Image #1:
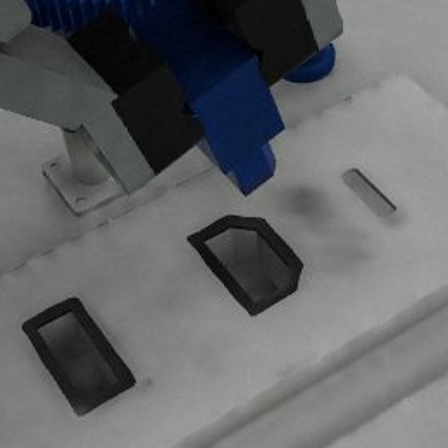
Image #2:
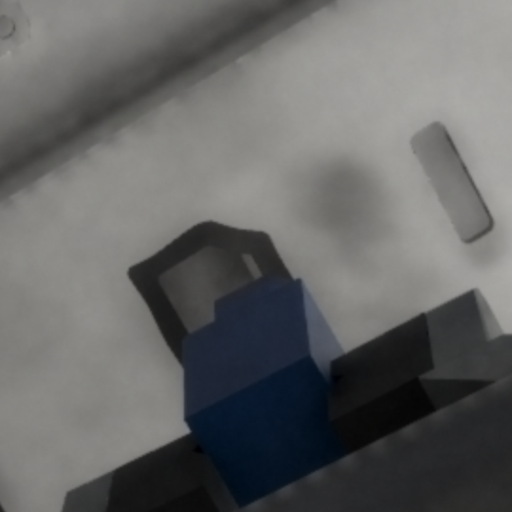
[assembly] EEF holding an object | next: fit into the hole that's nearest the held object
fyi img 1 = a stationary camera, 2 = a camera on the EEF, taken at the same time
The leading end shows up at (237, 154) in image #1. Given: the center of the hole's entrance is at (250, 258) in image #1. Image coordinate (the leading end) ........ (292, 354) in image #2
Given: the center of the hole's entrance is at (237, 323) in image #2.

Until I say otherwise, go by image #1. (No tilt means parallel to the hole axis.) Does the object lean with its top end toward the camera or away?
toward

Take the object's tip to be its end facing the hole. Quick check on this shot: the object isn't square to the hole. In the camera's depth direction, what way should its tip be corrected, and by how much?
Toward the camera, 6.3°

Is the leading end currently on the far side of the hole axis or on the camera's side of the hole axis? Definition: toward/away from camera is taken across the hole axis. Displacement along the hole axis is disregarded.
Far side

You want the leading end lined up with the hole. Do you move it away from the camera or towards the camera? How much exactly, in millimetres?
3.9 mm towards

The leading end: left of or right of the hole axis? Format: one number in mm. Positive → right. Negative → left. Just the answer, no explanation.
-0.4

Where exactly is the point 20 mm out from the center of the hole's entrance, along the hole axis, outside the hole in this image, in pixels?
(242, 183)

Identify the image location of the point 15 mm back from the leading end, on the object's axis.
(209, 96)

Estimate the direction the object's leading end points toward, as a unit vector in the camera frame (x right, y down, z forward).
[0.29, 0.42, 0.86]

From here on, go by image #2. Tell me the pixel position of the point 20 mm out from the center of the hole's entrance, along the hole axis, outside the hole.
(287, 382)

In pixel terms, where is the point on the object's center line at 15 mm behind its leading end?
(299, 423)

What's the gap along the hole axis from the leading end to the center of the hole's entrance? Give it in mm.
23.1 mm

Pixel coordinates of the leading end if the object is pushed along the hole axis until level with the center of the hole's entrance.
(233, 288)

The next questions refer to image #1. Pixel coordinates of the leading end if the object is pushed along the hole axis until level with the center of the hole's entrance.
(246, 242)
